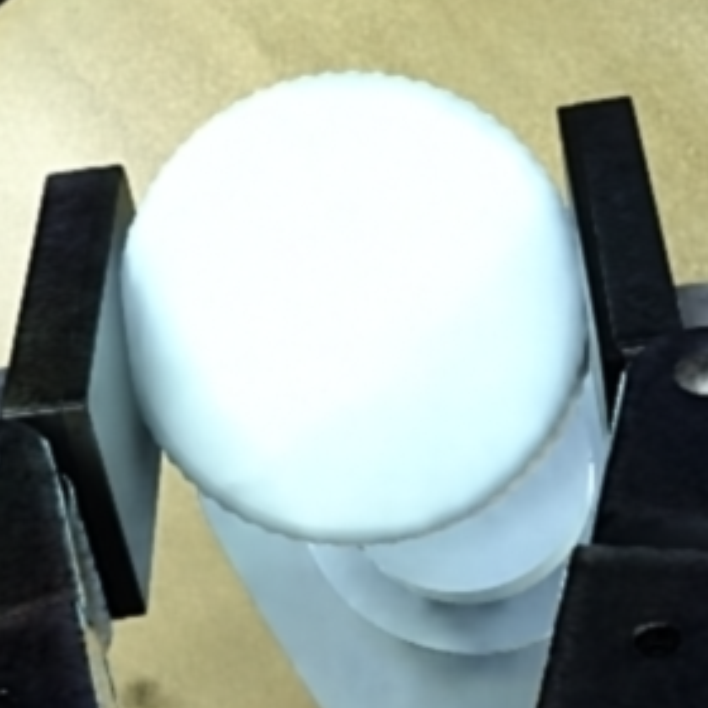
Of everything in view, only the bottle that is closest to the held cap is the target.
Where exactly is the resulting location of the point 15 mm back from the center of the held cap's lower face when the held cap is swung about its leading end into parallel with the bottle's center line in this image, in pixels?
(349, 277)
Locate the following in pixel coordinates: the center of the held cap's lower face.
(372, 318)
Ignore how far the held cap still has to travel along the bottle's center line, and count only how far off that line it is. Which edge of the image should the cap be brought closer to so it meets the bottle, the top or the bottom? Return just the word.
bottom
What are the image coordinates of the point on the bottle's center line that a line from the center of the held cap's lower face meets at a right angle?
(423, 394)
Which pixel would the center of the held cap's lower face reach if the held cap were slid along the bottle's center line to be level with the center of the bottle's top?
(412, 392)
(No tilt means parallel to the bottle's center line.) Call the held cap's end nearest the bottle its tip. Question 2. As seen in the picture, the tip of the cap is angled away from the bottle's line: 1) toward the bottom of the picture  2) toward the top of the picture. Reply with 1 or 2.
2
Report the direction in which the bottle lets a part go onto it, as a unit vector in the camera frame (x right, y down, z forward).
[0.21, 0.29, 0.93]
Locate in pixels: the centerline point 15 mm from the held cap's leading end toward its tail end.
(352, 309)
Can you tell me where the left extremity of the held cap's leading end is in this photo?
(158, 329)
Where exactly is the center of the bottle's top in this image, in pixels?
(456, 458)
